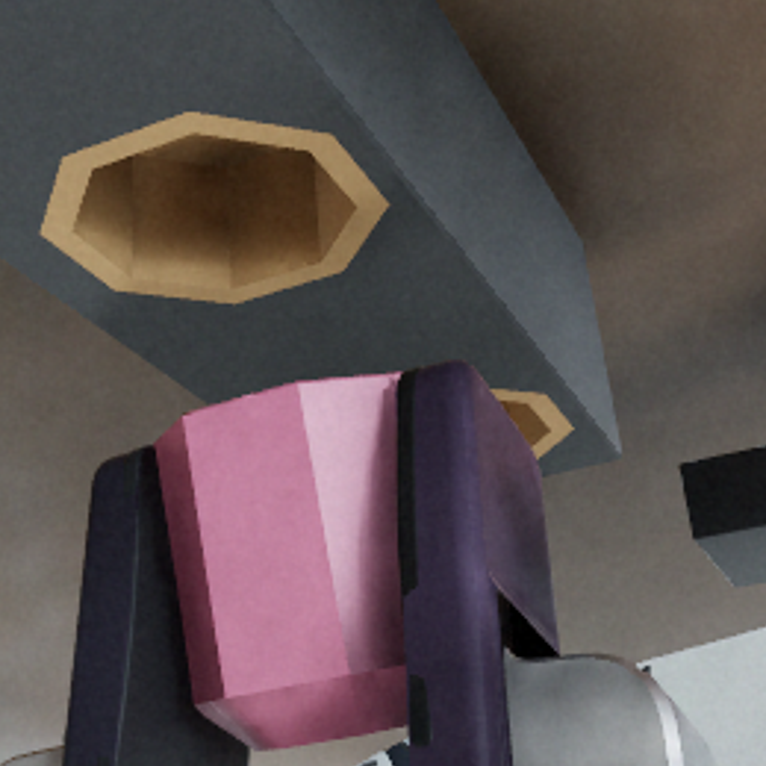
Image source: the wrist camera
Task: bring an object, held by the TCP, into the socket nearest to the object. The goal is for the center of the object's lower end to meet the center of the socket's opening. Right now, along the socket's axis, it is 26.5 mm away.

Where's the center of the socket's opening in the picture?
[214, 219]

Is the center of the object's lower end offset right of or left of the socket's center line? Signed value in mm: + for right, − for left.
8.4

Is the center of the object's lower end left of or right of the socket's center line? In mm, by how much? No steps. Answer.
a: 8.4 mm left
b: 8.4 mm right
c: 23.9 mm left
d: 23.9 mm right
b

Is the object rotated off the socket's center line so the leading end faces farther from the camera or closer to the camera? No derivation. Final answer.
closer

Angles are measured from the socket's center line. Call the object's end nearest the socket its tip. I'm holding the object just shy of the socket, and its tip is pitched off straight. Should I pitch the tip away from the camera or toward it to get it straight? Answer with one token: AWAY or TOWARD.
AWAY

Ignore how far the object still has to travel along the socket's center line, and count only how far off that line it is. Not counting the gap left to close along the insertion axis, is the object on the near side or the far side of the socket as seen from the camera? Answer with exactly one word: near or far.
near

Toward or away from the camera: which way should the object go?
Away from the camera

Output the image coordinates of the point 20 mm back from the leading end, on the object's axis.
[341, 621]

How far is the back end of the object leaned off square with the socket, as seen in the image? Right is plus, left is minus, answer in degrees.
7°

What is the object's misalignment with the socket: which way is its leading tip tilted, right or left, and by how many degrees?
Left, 7 degrees

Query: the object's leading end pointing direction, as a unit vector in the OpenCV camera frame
[-0.18, -0.95, 0.28]

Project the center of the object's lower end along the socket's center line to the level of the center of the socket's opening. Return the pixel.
[290, 190]

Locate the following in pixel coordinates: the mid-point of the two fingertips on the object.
[315, 452]
